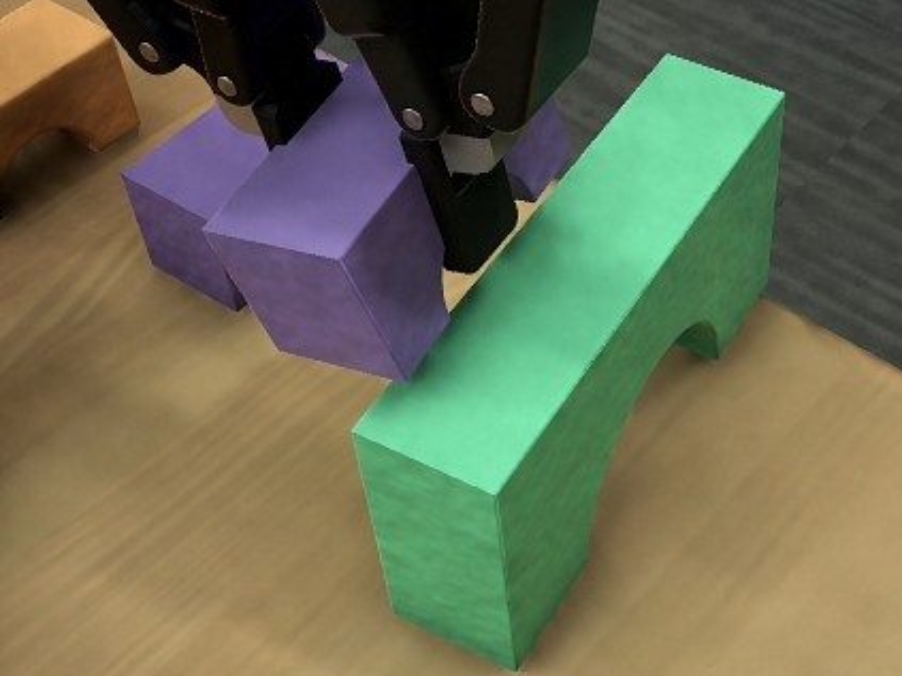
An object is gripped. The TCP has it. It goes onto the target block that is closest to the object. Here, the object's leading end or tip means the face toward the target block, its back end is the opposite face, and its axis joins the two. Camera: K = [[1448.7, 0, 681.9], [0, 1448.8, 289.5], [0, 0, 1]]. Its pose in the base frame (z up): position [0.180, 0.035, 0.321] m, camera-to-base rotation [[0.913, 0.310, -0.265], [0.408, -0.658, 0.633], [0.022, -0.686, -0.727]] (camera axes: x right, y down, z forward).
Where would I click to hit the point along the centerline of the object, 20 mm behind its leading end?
(399, 182)
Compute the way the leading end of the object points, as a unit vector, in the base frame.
[0.23, 0.08, -0.97]
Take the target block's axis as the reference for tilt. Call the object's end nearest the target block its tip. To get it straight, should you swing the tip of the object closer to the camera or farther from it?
farther
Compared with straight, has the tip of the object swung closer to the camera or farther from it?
closer
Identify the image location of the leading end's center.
(430, 246)
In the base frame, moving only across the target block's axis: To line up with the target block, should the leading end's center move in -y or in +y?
+y
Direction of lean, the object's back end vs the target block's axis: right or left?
Left
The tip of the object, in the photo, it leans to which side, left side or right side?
right
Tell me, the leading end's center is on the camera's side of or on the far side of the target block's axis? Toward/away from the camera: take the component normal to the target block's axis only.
Camera's side
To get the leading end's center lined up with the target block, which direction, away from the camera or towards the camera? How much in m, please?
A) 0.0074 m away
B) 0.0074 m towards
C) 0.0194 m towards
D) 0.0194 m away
A
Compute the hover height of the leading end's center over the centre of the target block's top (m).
0.0102
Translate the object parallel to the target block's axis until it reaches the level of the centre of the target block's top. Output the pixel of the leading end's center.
(435, 277)
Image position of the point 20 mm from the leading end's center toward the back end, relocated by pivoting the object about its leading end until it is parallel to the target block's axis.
(421, 182)
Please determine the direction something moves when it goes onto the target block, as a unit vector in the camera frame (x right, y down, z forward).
[-0.02, 0.69, 0.73]
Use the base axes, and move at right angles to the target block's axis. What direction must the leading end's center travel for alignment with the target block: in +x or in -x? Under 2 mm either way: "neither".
+x
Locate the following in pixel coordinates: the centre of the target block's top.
(593, 241)
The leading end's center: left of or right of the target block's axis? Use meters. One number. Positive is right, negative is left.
-0.0379
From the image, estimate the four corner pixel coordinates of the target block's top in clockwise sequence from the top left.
(665, 52), (788, 92), (496, 497), (346, 430)
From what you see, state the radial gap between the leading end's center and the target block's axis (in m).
0.0386
